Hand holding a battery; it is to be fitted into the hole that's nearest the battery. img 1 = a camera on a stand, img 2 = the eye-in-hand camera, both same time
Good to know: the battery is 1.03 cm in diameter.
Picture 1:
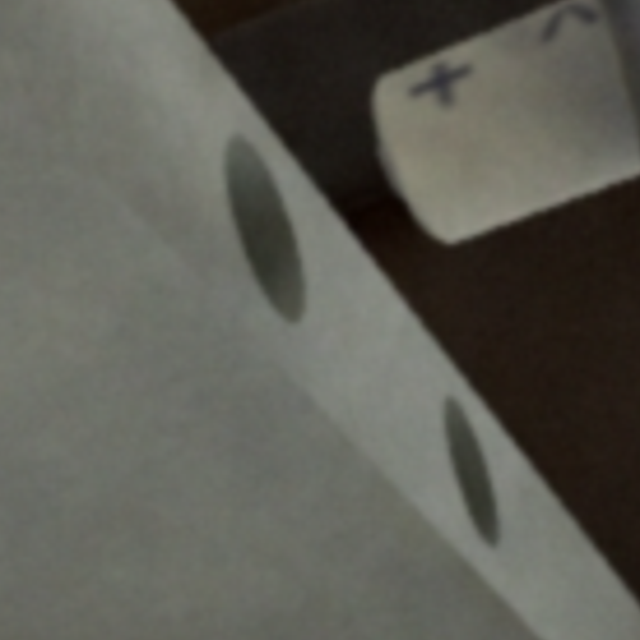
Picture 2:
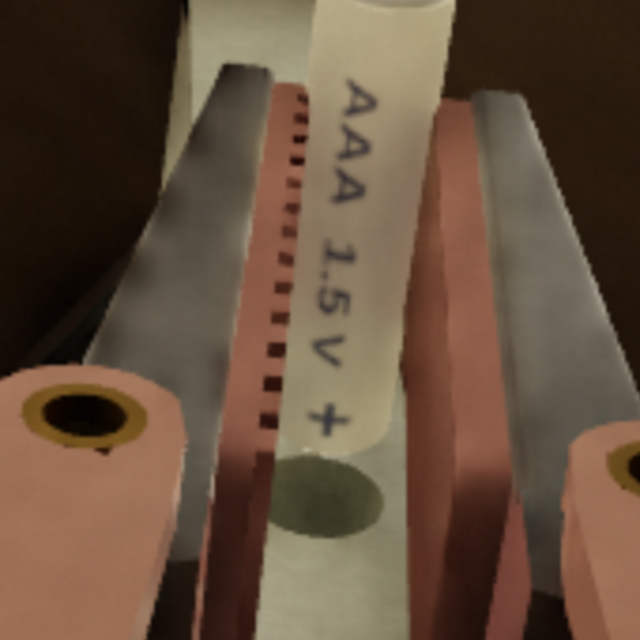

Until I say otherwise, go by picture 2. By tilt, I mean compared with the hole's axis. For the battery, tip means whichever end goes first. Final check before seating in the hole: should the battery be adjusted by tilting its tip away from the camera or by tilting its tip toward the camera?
It should be adjusted by tilting its tip 4° toward the camera.
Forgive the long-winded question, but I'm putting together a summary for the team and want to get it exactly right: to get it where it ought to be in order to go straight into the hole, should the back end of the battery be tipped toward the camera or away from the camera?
Away
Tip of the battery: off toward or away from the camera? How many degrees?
Away, 4°
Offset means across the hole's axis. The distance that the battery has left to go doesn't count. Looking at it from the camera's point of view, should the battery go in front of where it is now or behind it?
behind
